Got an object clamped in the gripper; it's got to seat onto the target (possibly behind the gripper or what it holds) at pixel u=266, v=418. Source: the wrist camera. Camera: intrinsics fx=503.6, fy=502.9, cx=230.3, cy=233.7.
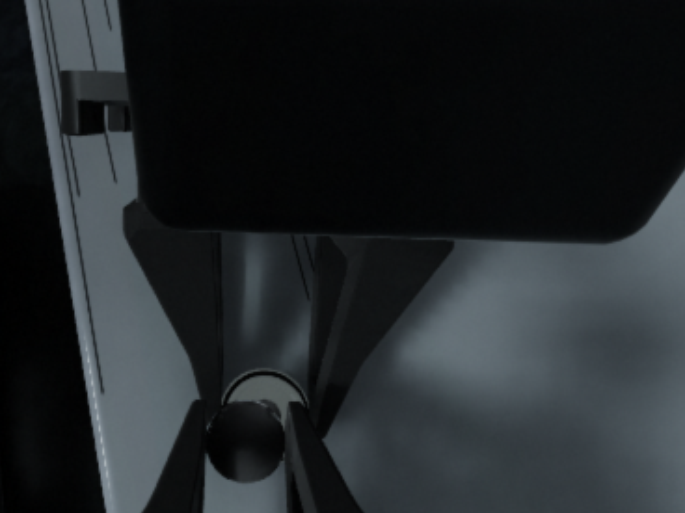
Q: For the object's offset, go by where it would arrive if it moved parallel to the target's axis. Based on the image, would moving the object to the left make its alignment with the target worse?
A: Yes
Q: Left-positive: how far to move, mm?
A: -7.6 mm
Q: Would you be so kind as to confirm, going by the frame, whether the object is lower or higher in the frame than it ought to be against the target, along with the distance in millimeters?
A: Lower, 1.9 mm
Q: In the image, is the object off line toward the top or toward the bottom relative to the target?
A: Toward the bottom
